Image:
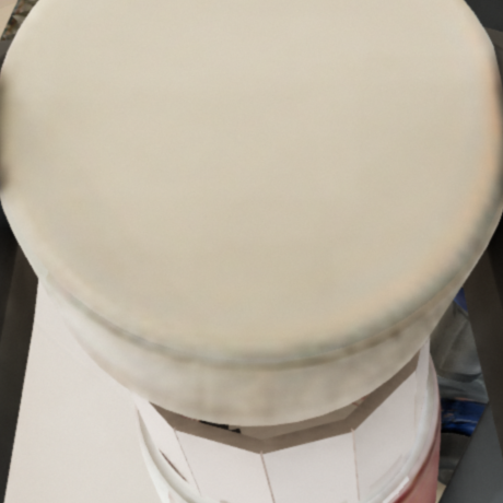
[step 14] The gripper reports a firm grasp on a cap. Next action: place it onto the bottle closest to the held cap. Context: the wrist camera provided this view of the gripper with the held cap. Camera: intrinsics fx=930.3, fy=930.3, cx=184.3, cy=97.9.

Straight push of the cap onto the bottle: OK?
No. Tilt the cap's rear end 4° left and 14° away from the camera, pivoting on its bottom. Then push it straight on.
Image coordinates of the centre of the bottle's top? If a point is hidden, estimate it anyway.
(265,293)
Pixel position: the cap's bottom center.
(246,211)
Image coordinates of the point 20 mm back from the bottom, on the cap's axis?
(248,110)
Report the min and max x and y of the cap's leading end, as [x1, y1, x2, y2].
[41, 37, 457, 429]
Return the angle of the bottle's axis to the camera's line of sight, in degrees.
32°
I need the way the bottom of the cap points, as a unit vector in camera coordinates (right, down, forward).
[0.05, 0.49, 0.87]
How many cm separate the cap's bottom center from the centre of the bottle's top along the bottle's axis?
1.47 cm
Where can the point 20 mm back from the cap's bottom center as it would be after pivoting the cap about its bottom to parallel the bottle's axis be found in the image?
(219,63)
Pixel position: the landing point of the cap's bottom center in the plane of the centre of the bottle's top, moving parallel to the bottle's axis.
(261,293)
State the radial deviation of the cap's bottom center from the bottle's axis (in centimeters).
0.04 cm
